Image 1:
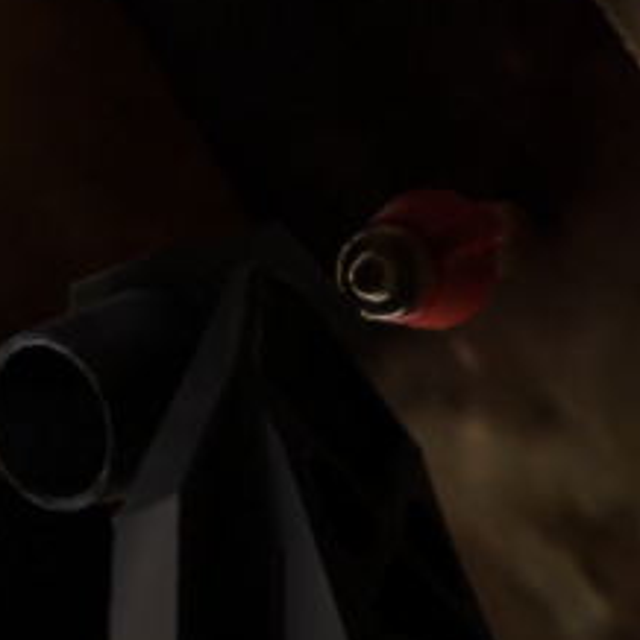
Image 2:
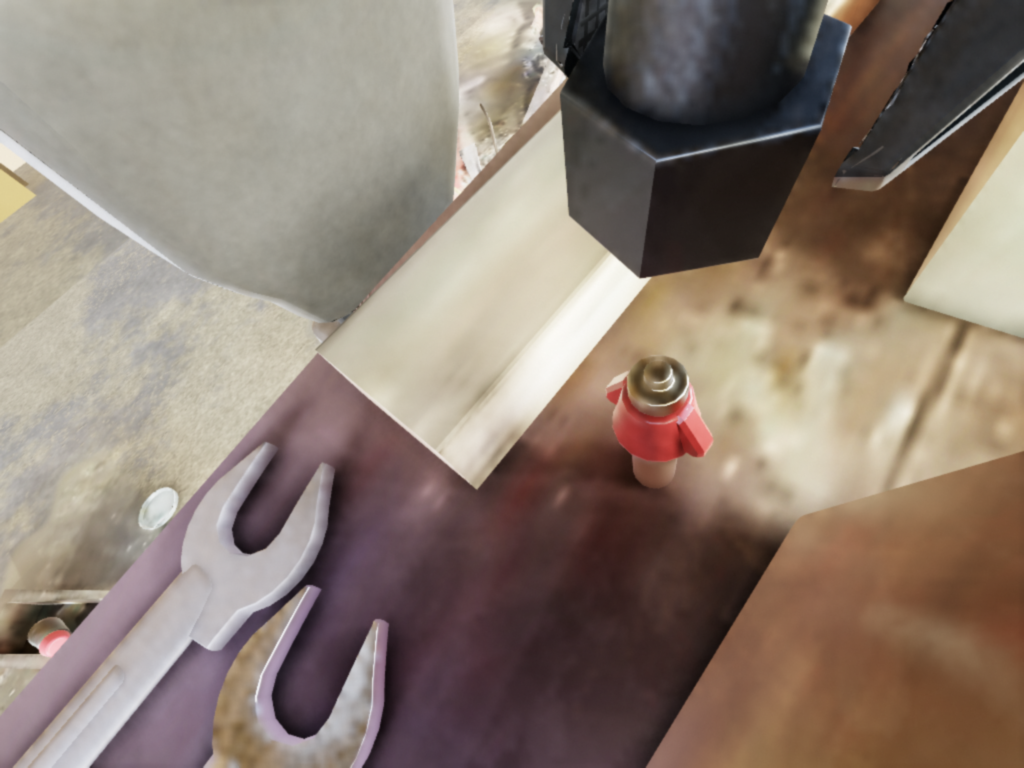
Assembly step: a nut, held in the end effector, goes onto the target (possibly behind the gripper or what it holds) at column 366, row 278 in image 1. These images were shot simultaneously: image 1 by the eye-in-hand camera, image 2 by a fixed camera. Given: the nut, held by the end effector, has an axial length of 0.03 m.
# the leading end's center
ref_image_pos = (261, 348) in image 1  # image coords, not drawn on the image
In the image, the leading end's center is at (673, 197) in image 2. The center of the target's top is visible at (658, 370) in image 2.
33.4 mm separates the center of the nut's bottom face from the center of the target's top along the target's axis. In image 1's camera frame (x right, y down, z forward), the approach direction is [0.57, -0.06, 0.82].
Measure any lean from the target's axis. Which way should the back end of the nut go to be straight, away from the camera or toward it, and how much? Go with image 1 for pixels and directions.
Toward the camera, 7 degrees.
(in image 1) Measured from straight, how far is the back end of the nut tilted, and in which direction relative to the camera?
7°, away from the camera
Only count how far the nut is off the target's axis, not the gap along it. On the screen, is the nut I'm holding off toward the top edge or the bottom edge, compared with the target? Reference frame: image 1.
bottom
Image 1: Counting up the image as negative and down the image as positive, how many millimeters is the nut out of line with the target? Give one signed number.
+3.5 mm
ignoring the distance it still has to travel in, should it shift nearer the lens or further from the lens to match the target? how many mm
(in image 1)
further from the lens, 2.3 mm
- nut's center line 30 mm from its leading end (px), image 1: (45, 423)
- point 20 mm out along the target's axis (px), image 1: (291, 301)
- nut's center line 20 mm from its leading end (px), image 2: (711, 5)
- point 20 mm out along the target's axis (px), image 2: (661, 297)
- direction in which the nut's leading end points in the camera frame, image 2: [0.17, 0.40, 0.90]
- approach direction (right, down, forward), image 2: [0.24, 0.49, 0.84]
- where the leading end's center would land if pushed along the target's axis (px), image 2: (663, 351)
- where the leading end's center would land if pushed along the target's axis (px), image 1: (393, 301)
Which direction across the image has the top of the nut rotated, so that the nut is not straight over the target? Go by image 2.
Right
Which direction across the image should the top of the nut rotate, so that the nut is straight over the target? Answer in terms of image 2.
Left
